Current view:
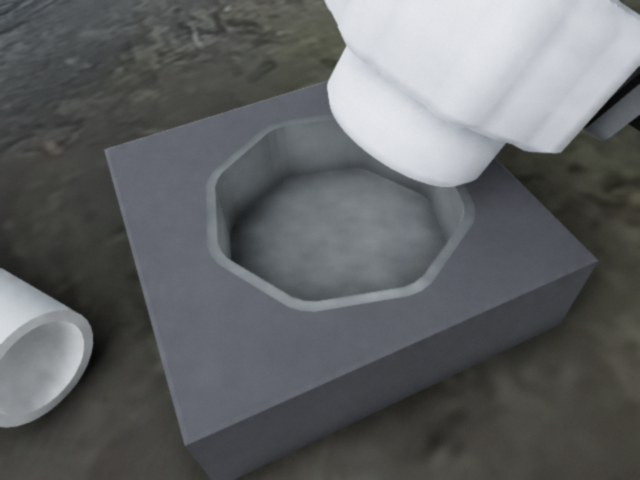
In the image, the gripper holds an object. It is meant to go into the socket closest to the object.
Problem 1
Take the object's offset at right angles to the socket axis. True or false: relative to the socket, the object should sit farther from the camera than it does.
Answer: False
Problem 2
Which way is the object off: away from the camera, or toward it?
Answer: away
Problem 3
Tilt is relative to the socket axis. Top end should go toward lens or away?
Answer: toward
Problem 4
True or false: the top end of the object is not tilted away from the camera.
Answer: False
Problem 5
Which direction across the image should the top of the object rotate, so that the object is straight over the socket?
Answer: Left
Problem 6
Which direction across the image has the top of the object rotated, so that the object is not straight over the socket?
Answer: Right
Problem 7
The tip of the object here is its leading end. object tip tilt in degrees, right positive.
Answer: -28
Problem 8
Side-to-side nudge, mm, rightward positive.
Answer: -16.4 mm
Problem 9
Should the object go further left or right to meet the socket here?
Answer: left
